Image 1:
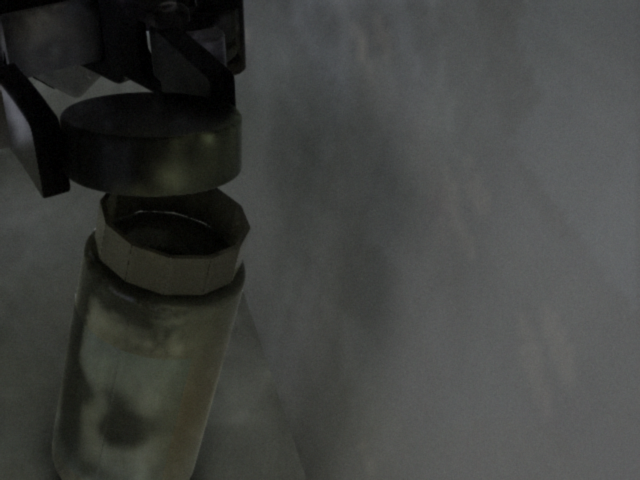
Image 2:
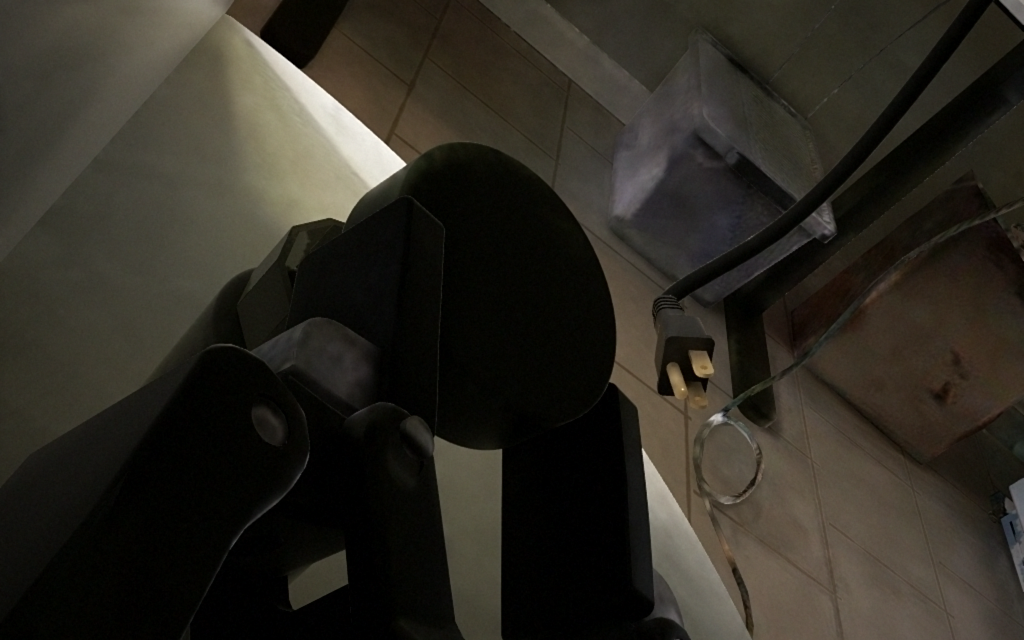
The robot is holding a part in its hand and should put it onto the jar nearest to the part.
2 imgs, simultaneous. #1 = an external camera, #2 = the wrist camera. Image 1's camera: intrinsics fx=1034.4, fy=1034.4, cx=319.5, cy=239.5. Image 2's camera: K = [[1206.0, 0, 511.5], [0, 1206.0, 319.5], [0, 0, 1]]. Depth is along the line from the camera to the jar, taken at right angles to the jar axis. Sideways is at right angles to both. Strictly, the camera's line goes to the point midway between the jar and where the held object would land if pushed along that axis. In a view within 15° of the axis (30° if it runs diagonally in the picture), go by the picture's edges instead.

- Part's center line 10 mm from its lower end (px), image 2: (496, 288)
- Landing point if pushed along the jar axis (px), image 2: (411, 353)

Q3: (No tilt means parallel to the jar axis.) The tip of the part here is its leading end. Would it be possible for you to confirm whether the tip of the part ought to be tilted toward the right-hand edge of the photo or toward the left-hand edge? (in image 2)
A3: It ought to be tilted toward the right-hand edge.

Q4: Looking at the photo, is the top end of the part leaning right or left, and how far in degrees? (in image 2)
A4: Right, 11°

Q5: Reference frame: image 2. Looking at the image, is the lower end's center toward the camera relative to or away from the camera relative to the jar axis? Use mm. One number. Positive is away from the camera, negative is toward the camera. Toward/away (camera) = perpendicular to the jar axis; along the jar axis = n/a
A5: -2.8

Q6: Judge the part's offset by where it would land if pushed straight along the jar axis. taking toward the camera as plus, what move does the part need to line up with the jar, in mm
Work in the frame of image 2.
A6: -2.8 mm
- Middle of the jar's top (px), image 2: (382, 311)

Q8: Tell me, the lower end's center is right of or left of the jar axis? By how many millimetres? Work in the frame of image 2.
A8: Right, 7.8 mm

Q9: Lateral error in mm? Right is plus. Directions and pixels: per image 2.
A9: 7.8 mm
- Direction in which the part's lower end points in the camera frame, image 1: [-0.04, 0.93, 0.38]
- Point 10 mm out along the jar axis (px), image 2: (420, 272)
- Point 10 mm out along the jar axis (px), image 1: (183, 181)
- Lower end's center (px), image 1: (153, 168)

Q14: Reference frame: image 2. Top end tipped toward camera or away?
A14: toward

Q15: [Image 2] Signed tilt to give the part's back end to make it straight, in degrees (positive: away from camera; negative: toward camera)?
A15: +12°
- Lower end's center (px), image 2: (451, 312)
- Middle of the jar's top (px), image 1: (176, 214)
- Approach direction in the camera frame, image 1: [-0.24, 0.80, 0.54]
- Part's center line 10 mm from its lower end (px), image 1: (152, 130)
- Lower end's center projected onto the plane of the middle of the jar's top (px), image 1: (147, 202)
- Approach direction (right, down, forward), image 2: [-0.64, 0.60, 0.48]
